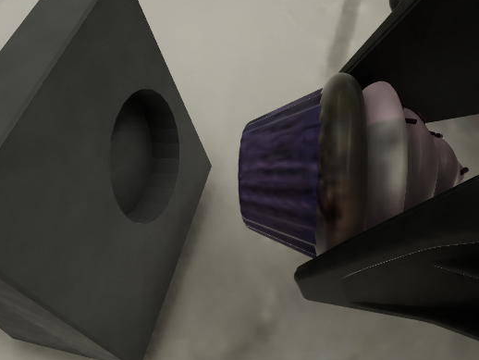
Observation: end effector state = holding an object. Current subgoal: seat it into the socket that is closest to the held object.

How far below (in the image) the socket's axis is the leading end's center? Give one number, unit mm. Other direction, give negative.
3.7

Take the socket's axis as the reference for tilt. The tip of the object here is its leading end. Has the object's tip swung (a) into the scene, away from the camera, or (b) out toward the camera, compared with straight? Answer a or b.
b

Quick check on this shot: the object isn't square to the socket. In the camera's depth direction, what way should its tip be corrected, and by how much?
Away from the camera, 9.6°

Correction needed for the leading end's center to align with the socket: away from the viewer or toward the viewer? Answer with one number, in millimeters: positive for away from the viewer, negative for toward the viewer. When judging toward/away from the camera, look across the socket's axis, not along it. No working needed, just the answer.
-0.6

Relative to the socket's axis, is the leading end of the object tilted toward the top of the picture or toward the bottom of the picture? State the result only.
down
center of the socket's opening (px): (148, 157)
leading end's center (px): (245, 175)
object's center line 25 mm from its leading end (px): (341, 175)
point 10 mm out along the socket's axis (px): (177, 158)
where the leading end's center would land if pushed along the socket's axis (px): (149, 169)
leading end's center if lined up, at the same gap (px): (246, 162)
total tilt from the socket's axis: 10.2°
